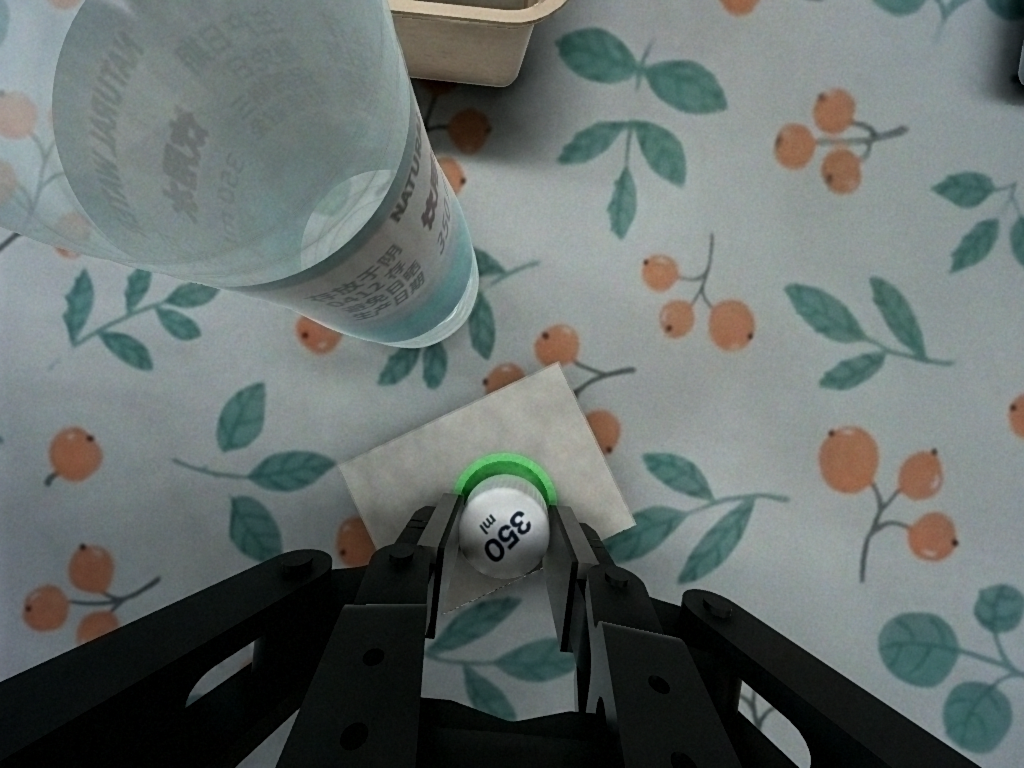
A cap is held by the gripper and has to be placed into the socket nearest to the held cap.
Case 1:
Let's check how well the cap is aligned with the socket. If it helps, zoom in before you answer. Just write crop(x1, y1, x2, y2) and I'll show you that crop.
crop(410, 410, 610, 610)
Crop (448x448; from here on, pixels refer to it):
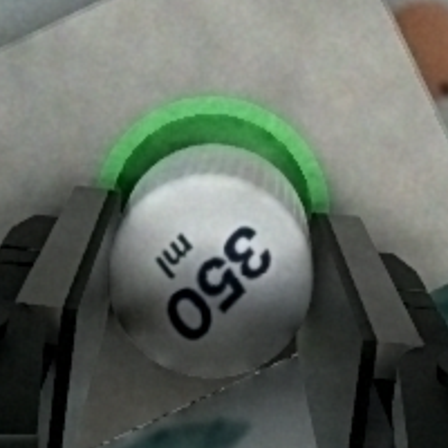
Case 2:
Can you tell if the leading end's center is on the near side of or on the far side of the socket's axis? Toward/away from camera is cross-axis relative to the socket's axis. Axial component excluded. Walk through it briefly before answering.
Leading end at [214, 235], socket at [211, 214]
Gap along the axis ≈ 2.3 mm
Pushed straight in, it lands at [214, 230]
Its miss has a component of 15.1 px to the far side
Scale that way ≈ 6.18 px/mm
Offset = 15.1 / 6.18 = 2.4 mm
=> far side
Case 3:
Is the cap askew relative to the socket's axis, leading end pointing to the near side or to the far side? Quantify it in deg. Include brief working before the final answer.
If it were straight, the cap would be seen about 21° from end-on
It's seen about 23° from end-on
Its tail end leans 23 - 21 = 2° to the far side, so its leading end points to the near side
=> 2° to the near side
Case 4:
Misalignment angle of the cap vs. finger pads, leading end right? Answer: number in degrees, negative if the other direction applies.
3
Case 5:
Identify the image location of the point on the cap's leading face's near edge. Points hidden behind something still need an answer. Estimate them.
[222, 143]
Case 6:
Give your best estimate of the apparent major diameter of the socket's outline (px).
202
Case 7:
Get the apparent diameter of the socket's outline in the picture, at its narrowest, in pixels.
200
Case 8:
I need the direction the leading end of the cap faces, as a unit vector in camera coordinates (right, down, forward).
[0.03, -0.04, 1.00]
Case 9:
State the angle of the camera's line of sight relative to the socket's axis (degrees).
20
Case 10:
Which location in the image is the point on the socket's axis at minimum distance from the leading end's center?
[210, 219]
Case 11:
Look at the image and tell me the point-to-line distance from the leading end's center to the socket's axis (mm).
2.6
